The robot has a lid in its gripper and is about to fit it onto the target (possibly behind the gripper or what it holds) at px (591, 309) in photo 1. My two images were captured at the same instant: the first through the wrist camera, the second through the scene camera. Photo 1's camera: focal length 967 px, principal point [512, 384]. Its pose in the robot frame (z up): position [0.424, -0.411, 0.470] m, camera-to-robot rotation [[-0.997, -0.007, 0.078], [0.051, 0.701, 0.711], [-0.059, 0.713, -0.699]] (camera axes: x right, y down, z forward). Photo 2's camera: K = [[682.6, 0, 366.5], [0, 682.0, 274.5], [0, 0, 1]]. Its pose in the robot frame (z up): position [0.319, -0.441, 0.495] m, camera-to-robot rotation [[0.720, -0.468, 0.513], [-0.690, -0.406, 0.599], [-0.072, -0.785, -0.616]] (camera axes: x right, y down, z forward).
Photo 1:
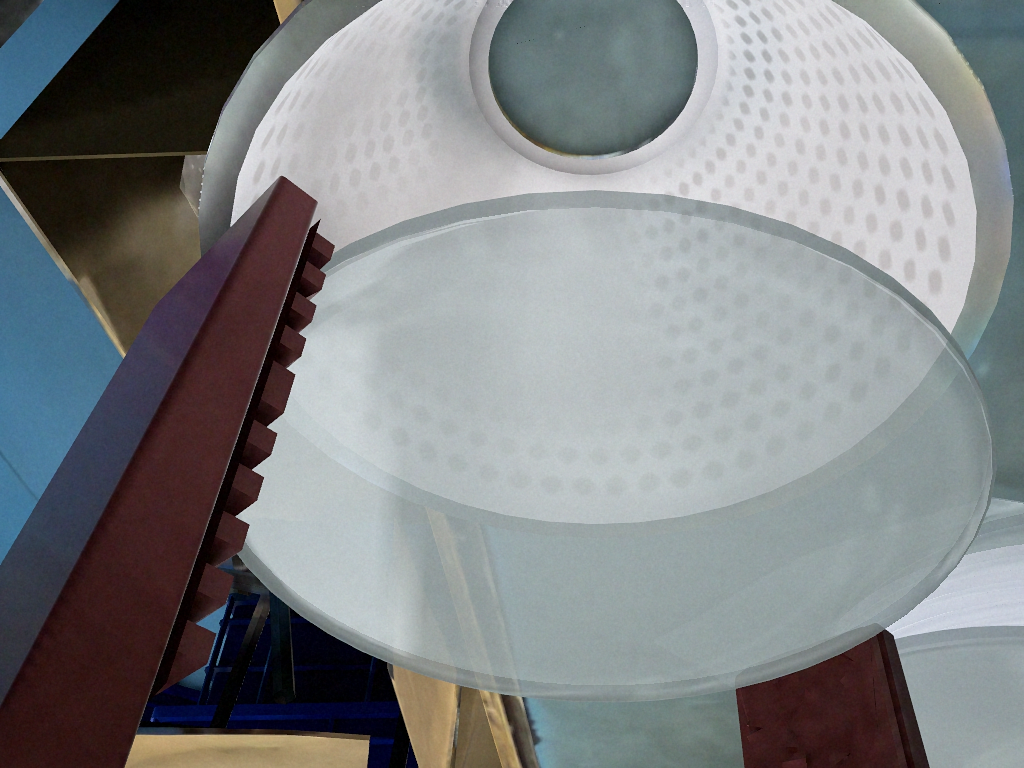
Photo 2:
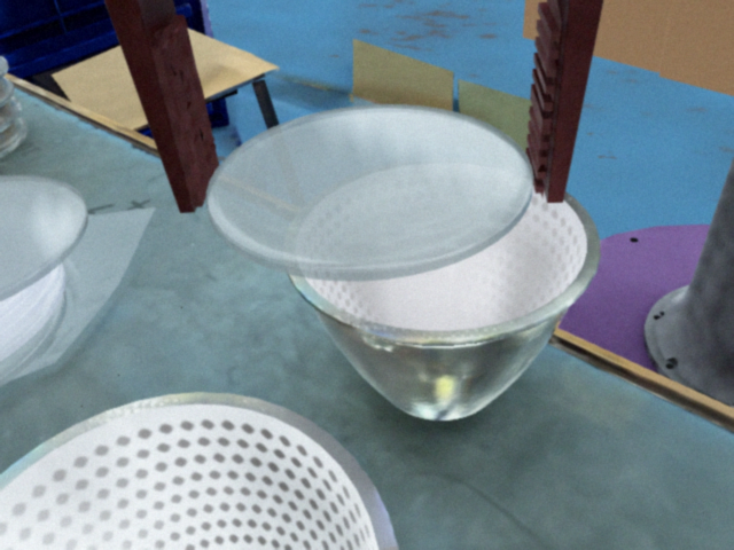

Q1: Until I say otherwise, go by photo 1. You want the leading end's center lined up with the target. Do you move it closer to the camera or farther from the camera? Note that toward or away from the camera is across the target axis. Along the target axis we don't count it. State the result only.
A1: closer

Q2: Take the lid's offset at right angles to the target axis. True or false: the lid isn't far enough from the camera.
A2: False

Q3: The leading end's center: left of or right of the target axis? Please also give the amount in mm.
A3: left, 1 mm

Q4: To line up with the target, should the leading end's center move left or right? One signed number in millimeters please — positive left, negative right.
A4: -1

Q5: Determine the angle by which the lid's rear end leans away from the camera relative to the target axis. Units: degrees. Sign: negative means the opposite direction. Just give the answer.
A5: 0

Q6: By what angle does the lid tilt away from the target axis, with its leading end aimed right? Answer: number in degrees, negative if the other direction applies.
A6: 0
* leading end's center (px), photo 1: [585, 506]
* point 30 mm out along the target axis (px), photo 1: [590, 566]
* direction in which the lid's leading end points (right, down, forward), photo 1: [0.06, -0.71, 0.70]
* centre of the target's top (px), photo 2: [437, 233]
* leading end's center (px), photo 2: [368, 181]
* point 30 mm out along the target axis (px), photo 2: [436, 121]
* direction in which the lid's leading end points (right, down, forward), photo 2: [0.07, 0.79, 0.61]
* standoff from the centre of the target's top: 5 mm
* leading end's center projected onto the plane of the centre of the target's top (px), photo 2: [369, 198]
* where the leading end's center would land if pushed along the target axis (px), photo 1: [585, 470]
